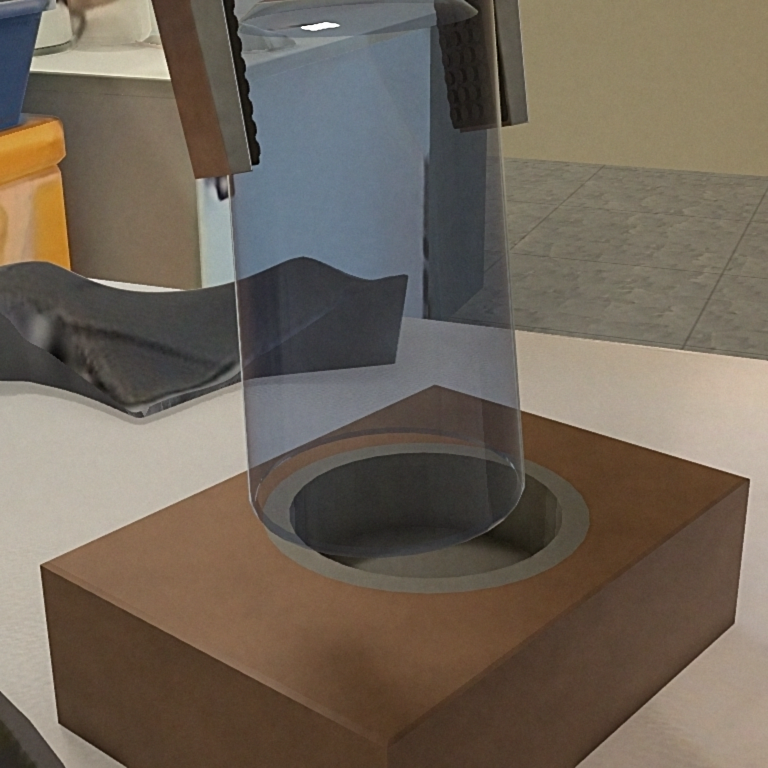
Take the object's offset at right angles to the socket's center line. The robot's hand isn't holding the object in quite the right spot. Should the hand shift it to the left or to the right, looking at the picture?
It should shift it to the right.
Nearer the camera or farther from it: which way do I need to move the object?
Farther from it.
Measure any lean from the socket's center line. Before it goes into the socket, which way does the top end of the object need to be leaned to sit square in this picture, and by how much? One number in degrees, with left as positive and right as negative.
-3°
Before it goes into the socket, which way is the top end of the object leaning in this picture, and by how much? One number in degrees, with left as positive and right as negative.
3°
